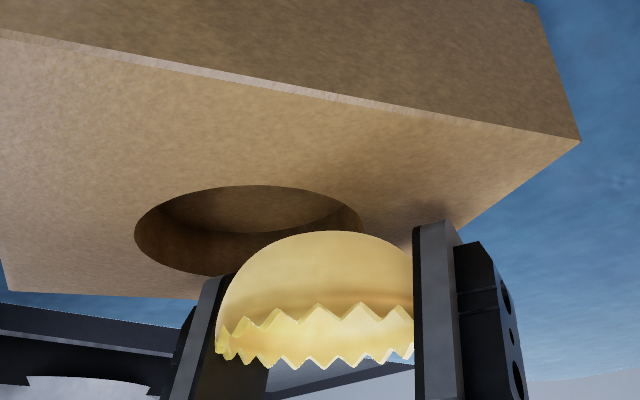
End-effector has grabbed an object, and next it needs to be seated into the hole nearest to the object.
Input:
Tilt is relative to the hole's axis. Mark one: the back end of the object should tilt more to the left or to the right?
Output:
right
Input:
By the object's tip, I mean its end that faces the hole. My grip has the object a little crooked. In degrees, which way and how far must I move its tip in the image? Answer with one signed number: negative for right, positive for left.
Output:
2°
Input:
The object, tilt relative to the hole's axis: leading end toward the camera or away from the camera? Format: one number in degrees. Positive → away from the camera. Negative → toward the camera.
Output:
-1
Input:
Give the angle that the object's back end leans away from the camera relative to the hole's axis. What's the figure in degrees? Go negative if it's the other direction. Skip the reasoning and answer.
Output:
+1
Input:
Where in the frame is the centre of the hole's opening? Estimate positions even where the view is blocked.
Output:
(251, 239)
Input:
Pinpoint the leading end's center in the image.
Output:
(325, 251)
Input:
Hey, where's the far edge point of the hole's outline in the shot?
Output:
(259, 278)
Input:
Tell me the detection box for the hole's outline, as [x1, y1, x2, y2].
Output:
[133, 185, 363, 278]
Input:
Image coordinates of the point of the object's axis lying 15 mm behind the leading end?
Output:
(329, 318)
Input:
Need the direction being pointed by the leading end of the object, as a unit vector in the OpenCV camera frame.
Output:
[-0.04, -0.89, 0.45]
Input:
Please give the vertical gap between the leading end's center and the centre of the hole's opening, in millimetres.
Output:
2.9 mm
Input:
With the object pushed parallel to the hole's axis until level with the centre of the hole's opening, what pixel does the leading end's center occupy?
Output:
(324, 239)
